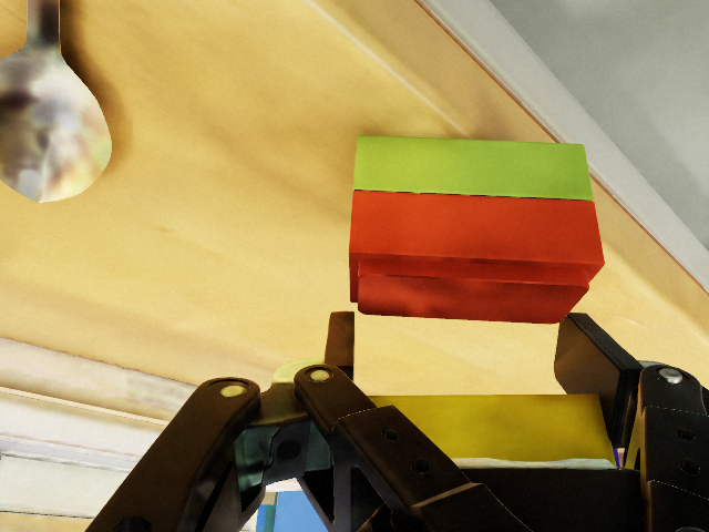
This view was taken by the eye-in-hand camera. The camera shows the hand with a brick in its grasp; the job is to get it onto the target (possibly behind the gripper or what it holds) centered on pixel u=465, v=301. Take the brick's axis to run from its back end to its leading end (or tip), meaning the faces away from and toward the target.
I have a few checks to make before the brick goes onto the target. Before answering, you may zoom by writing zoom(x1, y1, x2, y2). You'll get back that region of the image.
zoom(240, 112, 660, 532)
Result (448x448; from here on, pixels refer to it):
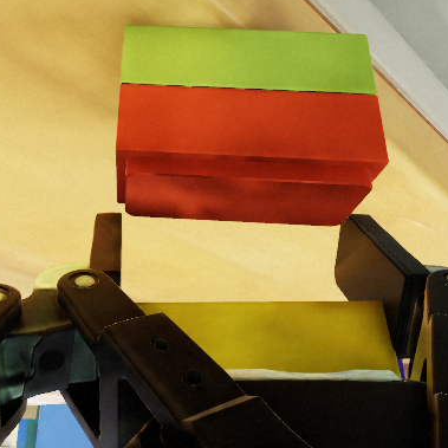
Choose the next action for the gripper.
Tilt the brick's back end 4.0° to the left, pivoting on its leading end. Move the brick 1.9 mm to the right and 16.4 mm nearer to the camera. Then guide it straight on.
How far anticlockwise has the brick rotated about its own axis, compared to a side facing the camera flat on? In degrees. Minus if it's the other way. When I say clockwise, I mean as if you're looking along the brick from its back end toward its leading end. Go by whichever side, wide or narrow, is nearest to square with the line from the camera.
-12.3
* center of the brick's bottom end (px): (237, 317)
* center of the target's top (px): (240, 202)
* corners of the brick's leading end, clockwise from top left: (113, 302), (384, 300), (338, 330), (113, 332)
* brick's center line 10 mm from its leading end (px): (241, 358)
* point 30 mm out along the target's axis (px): (245, 322)
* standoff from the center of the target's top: 25.2 mm
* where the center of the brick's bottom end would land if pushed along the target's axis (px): (234, 226)
